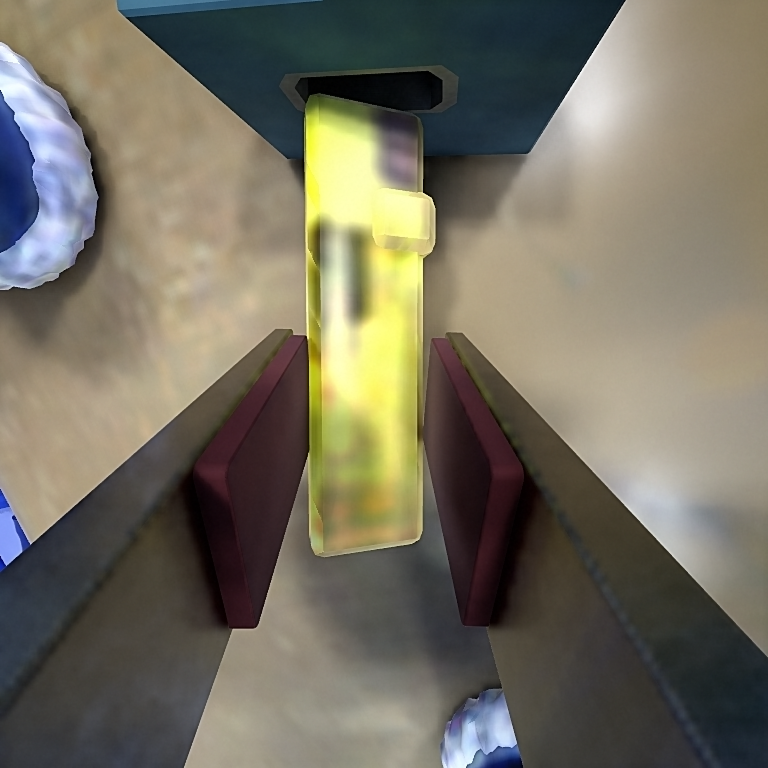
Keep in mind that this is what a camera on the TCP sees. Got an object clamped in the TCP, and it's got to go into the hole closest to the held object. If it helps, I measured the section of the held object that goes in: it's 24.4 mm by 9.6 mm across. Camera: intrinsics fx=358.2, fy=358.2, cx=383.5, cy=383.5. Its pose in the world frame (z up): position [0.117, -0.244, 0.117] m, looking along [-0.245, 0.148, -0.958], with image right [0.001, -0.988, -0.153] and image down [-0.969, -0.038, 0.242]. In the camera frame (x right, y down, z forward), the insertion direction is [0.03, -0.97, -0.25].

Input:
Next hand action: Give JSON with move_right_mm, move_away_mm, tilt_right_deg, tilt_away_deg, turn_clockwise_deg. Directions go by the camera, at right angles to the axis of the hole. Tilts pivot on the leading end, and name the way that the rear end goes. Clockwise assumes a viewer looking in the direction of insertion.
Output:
{"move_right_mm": 1.1, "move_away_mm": -2.4, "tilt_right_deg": -1, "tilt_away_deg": 12, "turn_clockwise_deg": -25}
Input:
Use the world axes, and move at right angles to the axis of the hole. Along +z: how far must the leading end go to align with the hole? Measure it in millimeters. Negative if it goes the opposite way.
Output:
2.1
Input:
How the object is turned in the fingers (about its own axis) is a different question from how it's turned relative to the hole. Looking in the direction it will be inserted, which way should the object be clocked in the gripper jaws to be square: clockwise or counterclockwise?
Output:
Counterclockwise
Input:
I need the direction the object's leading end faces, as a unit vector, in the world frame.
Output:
[0.98, 0.03, -0.20]
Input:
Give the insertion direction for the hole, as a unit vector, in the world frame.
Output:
[1.00, -0.03, 0.00]
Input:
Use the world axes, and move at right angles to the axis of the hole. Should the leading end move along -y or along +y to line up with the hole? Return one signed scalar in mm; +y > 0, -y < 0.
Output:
-1.6
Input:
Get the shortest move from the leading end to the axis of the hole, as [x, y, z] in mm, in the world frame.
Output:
[0.0, -1.6, 2.1]
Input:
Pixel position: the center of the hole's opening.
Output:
[370, 94]
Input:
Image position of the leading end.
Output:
[364, 112]
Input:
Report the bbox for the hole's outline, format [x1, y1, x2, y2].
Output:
[294, 71, 442, 113]
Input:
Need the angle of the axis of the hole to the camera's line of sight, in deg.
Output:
66°
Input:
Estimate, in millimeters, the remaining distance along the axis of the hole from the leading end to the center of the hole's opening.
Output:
2.1 mm
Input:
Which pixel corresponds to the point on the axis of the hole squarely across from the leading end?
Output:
[369, 107]
